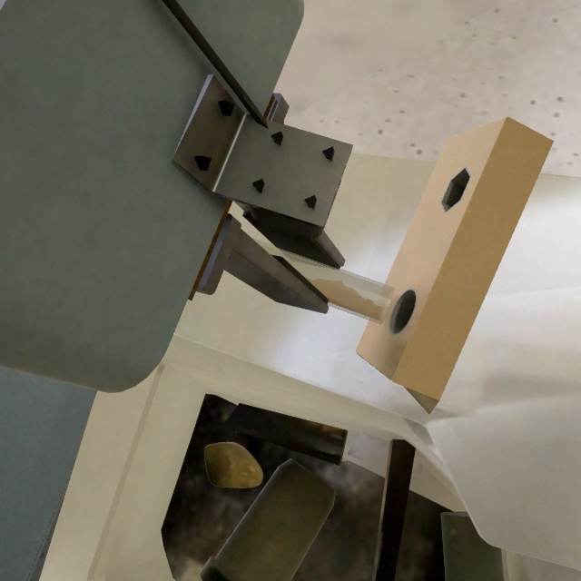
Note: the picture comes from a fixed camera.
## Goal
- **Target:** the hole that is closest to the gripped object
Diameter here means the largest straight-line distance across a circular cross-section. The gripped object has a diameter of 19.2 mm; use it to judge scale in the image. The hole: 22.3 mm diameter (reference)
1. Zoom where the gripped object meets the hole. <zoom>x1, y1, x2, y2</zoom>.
<zoom>280, 250, 440, 410</zoom>
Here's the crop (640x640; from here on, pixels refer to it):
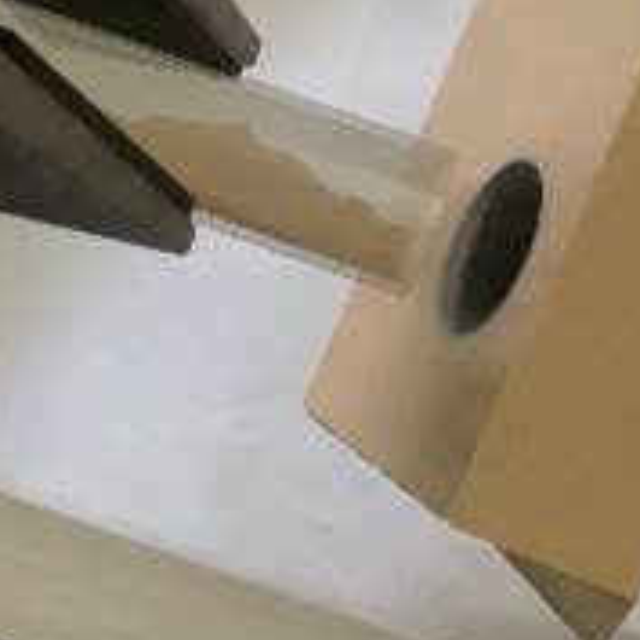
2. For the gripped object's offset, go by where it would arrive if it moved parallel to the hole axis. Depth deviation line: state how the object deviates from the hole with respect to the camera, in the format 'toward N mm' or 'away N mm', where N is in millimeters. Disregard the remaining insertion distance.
away 10.8 mm
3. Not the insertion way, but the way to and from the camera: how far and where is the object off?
10.8 mm too far from the camera
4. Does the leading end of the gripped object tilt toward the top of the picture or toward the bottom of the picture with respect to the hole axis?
Up
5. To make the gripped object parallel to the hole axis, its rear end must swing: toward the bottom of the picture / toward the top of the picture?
Up
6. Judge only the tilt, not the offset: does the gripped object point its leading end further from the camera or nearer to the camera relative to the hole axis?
Nearer
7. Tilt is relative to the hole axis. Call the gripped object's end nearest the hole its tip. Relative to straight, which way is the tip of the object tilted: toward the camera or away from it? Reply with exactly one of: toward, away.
toward
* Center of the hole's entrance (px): (489, 247)
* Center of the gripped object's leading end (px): (430, 224)
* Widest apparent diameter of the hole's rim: 189 px
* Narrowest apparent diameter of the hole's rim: 75 px
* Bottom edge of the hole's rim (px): (451, 333)
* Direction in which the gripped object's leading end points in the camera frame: [0.94, 0.33, -0.05]
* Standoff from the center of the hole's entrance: 3.7 mm
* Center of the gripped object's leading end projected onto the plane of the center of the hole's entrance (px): (456, 235)
